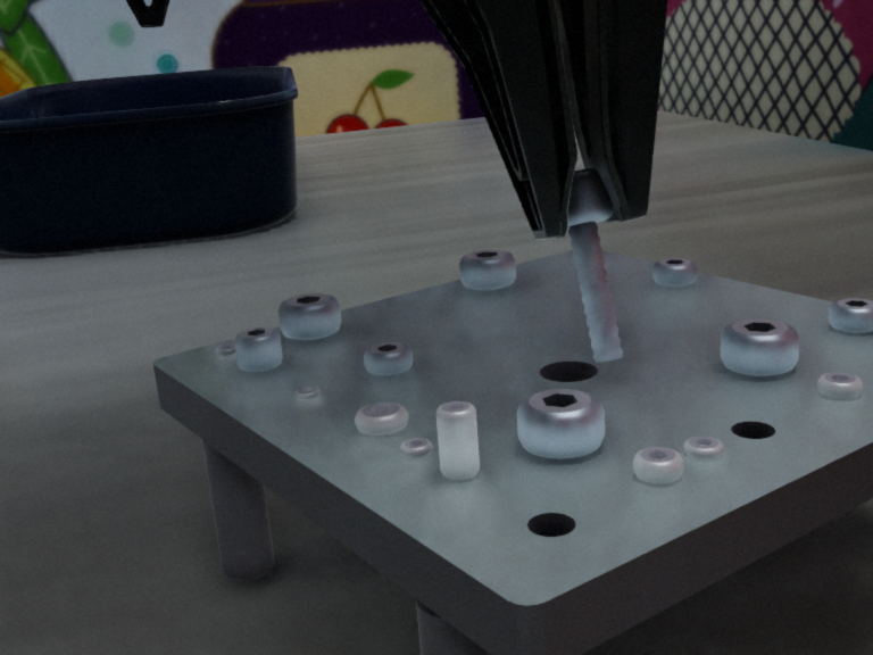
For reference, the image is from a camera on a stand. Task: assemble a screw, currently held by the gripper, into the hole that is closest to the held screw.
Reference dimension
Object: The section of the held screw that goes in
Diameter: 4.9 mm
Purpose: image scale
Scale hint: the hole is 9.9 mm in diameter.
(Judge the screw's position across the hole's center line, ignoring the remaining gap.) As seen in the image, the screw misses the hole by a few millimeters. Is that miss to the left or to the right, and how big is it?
To the right, 6.8 mm
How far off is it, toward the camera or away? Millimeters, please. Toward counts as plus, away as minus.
+4.2 mm
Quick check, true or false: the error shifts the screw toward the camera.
True
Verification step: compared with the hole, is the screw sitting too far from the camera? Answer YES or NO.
NO
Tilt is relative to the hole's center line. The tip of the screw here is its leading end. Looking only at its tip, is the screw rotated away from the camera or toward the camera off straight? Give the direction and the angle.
Toward the camera, 17°
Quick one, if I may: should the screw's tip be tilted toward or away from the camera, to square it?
Away
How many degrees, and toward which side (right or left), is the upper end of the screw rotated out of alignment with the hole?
10° to the left
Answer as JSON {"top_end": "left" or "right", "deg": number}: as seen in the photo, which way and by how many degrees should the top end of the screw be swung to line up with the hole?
{"top_end": "right", "deg": 10}
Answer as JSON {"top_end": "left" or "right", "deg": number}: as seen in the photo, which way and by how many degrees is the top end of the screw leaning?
{"top_end": "left", "deg": 10}
